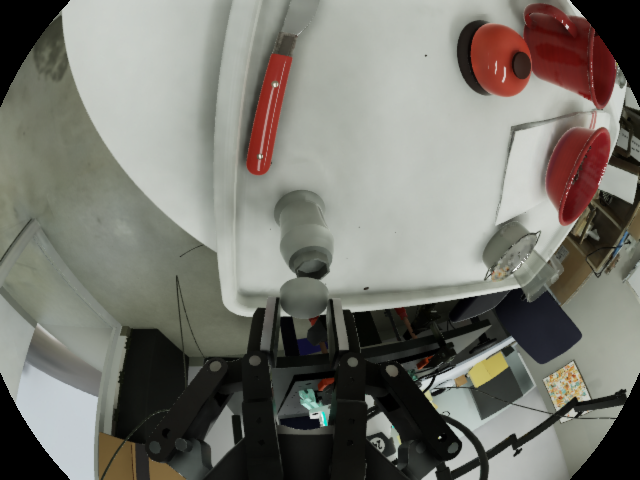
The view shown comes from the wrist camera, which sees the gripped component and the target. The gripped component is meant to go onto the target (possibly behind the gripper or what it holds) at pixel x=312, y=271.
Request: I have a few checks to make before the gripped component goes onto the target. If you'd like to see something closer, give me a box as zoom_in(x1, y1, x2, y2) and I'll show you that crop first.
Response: zoom_in(260, 240, 360, 340)
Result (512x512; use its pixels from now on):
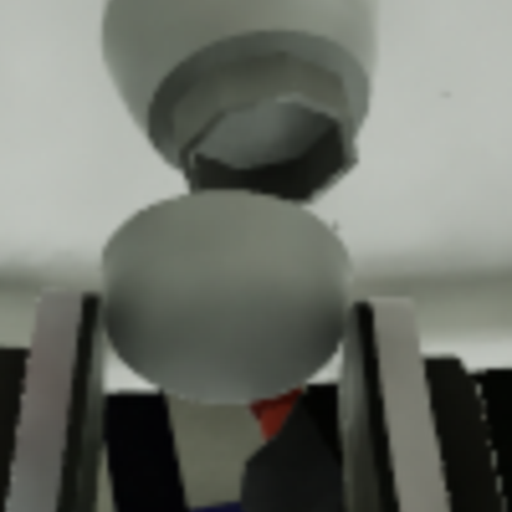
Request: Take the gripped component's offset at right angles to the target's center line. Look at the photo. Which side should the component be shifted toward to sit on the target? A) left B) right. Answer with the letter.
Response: B
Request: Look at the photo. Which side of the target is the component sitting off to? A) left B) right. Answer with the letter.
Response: A
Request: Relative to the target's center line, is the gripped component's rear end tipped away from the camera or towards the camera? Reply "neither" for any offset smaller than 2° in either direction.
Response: Towards
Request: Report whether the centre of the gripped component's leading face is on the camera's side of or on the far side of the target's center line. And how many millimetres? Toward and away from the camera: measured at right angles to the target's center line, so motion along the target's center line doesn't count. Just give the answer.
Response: Far side, 1 mm
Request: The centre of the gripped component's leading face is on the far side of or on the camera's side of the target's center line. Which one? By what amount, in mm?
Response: Far side, 1 mm
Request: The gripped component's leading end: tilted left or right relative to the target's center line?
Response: Right
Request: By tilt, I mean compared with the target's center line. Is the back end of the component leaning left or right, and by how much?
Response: Left, 8°
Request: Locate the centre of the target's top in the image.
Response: x=270, y=158
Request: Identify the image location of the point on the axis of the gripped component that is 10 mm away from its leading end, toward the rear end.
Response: x=225, y=344
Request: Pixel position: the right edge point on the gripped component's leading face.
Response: x=351, y=265
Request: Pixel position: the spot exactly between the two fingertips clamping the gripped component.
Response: x=223, y=333
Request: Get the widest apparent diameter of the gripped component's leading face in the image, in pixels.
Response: 251 px
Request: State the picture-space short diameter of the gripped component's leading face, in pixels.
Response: 161 px
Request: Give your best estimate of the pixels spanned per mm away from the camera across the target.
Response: 5.1
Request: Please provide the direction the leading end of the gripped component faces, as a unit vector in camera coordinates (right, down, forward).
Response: [-0.04, -0.60, 0.80]
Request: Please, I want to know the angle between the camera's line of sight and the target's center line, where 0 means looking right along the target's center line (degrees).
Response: 50°
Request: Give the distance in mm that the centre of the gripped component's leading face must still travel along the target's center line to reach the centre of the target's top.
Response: 16 mm
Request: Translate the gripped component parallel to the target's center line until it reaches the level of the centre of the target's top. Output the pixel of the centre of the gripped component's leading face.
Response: x=207, y=174
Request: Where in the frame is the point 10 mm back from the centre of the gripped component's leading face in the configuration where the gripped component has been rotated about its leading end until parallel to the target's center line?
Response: x=239, y=347
